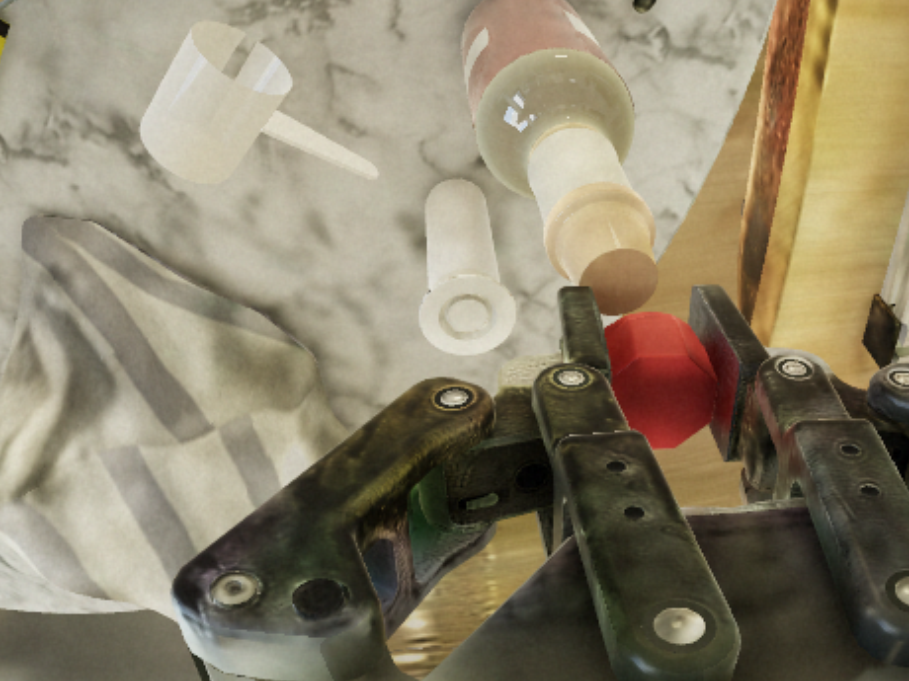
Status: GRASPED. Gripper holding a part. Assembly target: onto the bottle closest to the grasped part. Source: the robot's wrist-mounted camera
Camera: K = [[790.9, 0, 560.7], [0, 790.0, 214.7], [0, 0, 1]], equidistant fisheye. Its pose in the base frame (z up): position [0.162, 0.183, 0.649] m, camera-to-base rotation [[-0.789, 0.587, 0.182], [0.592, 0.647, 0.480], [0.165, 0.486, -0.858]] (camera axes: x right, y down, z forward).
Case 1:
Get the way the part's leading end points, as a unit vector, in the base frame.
[-0.03, 0.11, -0.99]

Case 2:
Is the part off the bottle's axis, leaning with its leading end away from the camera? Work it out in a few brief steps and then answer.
Leading end at (644, 360)
10 mm back along its center line: (652, 390)
If it were straight, that would be at (657, 392)
The difference has a component of 3.6 px toward the camera
At about 3.6 px/mm, that's 3.6 / 3.6 = 1.0 mm
Its back end leans asin(1.0 / 10) = 6° that way, so its leading end points away from the camera
So: yes

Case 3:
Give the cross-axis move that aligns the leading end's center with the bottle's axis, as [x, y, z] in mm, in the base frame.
[-3.4, -7.6, 0.0]

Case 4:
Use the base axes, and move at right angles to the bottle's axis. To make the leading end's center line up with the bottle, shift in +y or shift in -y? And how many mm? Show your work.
Move right ≈ 1.0 mm, along [-0.96, 0.29, 0.00]
Move away from the camera ≈ -8.3 mm, along [0.29, 0.96, 0.00]
y: 1.0 × 0.29 + -8.3 × 0.96 = -7.7 mm
So: -y, 7.7 mm

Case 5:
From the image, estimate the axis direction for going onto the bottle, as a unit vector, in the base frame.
[0.00, 0.00, -1.00]

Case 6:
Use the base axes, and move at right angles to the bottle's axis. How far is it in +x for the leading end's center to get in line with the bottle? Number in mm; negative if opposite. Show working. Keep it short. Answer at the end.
Move right ≈ 1.0 mm, along [-0.96, 0.29, 0.00]
Move away from the camera ≈ -8.3 mm, along [0.29, 0.96, 0.00]
x: 1.0 × -0.96 + -8.3 × 0.29 = -3.4 mm
So: -3.4

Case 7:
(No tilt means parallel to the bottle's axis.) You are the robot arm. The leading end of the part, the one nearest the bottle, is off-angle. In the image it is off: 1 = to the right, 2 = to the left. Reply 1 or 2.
1

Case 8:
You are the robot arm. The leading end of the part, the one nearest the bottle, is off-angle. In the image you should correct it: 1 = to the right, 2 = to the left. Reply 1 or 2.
2

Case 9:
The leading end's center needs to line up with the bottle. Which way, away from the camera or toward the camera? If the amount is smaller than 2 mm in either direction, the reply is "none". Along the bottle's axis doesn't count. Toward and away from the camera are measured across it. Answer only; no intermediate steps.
toward

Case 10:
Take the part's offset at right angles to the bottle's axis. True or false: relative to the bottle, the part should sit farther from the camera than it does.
False
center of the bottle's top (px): (619, 283)
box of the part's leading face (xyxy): [586, 310, 700, 405]
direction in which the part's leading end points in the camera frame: [-0.08, -0.43, 0.90]
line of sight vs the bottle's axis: 37°
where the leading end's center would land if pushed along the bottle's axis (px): (625, 312)
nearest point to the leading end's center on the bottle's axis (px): (637, 330)
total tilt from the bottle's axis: 7°
